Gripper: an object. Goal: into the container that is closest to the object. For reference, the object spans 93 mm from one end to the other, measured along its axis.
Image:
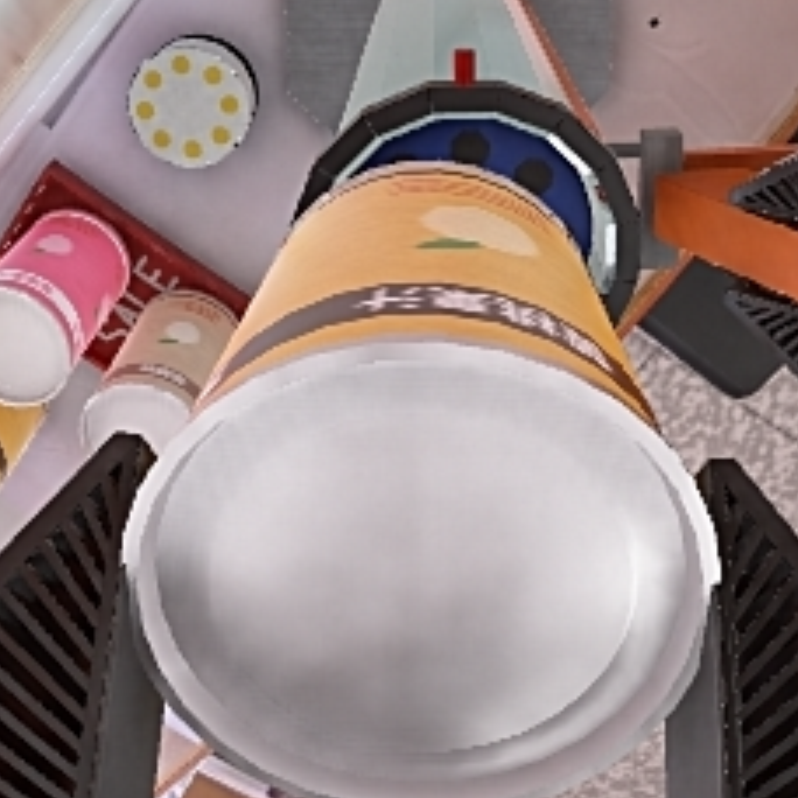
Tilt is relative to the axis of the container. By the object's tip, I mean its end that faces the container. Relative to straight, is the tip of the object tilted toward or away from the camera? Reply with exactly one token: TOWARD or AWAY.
AWAY
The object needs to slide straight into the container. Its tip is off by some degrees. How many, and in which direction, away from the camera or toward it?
7 degrees, away from the camera.
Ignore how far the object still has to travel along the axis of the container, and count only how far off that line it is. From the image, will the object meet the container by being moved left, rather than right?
No
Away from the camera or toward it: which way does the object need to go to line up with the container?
away
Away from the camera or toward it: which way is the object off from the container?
toward
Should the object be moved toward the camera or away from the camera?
away from the camera
